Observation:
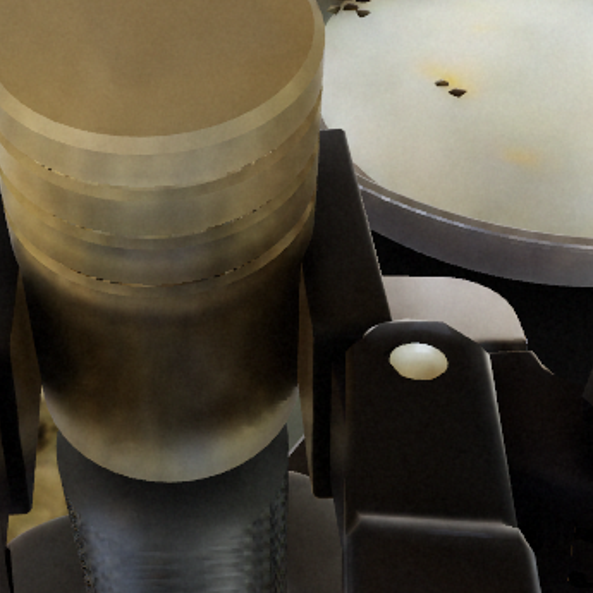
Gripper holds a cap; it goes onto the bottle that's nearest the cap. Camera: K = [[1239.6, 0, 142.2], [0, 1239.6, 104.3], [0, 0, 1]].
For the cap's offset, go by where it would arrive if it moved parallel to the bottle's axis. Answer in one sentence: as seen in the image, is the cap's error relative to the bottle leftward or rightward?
Its error is rightward.
